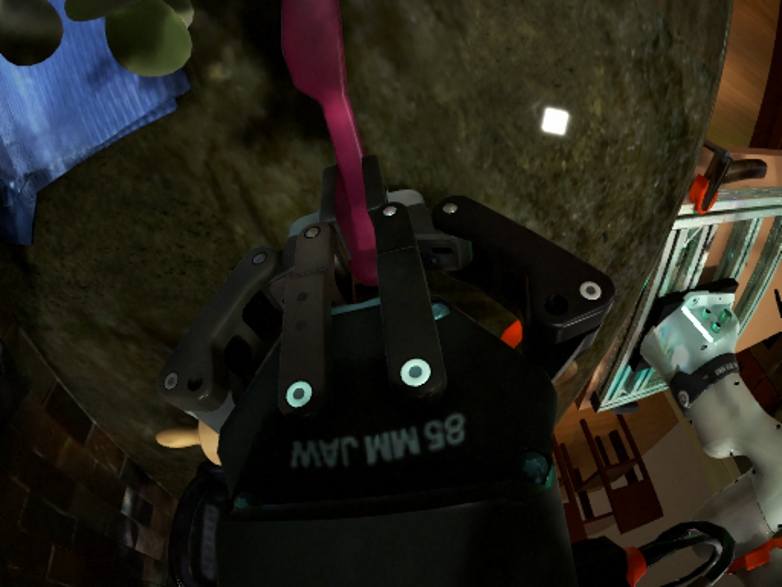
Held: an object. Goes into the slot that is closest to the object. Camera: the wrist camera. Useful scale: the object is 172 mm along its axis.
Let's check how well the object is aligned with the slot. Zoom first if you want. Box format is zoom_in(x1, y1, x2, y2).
zoom_in(270, 110, 500, 340)
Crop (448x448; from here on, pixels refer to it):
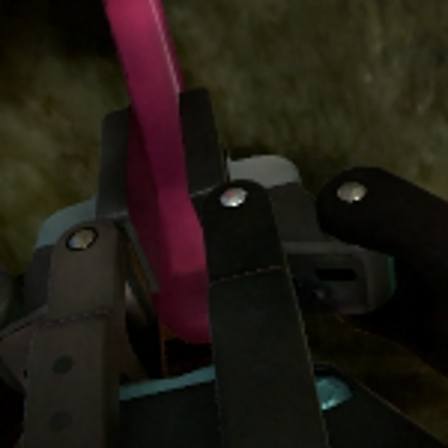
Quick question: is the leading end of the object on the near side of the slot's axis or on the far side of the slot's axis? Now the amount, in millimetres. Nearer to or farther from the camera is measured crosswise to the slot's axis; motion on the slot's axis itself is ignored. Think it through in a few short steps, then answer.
Leading end at (209, 342), slot at (174, 351)
Gap along the axis ≈ 3.6 mm
Pushed straight in, it lands at (211, 352)
Its miss has a component of 10.2 px to the near side
Scale that way ≈ 2.3 px/mm
Offset = 10.2 / 2.3 = 4.4 mm
=> Near side, 4.4 mm
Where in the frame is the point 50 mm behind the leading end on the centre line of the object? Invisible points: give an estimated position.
(168, 173)
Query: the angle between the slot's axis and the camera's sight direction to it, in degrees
52°
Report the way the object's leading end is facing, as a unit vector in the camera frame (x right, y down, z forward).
[0.16, 0.74, 0.65]
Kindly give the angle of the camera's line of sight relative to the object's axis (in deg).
51°
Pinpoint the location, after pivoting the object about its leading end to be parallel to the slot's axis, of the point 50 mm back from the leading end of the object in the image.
(170, 172)
